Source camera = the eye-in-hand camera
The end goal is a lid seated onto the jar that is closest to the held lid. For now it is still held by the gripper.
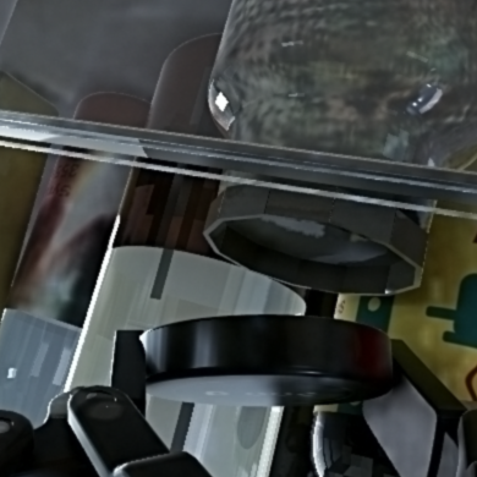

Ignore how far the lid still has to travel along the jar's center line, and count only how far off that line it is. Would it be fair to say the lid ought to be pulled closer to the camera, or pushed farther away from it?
pulled
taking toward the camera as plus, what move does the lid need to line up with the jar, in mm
+2.9 mm
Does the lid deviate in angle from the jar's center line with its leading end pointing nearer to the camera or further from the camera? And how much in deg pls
1° further
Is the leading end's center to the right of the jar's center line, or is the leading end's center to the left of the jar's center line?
Left
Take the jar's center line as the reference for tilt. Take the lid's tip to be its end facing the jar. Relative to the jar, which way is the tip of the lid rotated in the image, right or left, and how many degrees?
Left, 15 degrees
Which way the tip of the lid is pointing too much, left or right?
It points too much to the left.
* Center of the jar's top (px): (307, 260)
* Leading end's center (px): (259, 342)
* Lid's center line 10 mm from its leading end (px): (261, 384)
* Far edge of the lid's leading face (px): (257, 363)
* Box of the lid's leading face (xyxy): [137, 313, 390, 363]
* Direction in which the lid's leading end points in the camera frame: [0.03, -0.95, 0.32]
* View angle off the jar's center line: 72°
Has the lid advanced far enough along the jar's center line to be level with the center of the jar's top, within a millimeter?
No
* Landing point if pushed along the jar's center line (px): (281, 257)
